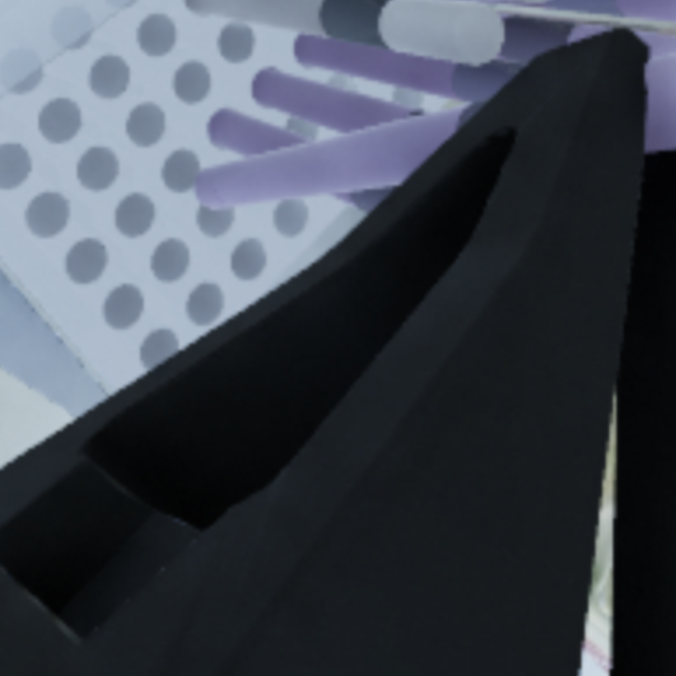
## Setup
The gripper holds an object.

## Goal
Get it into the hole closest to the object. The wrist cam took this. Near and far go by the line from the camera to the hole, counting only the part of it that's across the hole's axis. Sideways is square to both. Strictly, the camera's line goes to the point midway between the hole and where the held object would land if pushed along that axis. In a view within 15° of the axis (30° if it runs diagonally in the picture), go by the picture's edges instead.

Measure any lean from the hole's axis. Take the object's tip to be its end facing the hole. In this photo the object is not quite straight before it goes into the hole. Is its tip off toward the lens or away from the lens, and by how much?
Away from the lens, 12°
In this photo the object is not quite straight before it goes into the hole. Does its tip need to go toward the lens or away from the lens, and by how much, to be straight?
Toward the lens, 12°
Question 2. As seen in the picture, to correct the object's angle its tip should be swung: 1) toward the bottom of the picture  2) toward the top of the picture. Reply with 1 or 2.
2
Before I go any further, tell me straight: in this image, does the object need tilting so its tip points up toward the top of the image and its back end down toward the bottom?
Yes
